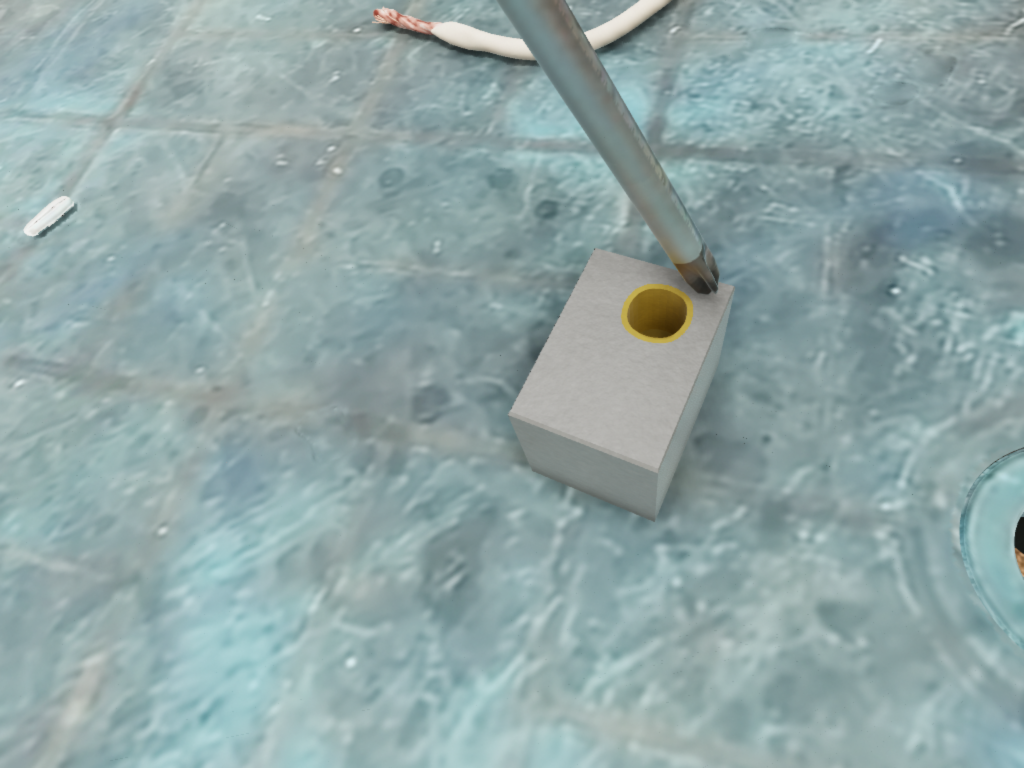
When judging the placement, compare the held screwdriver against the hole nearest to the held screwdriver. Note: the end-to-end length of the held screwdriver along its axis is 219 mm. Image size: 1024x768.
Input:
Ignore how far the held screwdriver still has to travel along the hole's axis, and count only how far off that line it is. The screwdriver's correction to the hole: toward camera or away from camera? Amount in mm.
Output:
Toward camera, 4 mm.
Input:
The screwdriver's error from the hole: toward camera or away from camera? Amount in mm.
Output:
Away from camera, 4 mm.
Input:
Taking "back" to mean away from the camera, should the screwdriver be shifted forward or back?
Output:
forward
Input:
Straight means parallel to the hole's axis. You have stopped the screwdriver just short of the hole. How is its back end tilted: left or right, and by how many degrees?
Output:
Left, 23°
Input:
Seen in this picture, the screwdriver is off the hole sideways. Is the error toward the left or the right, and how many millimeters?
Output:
Toward the right, 9 mm
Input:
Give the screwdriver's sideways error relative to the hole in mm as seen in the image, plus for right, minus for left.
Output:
+9 mm
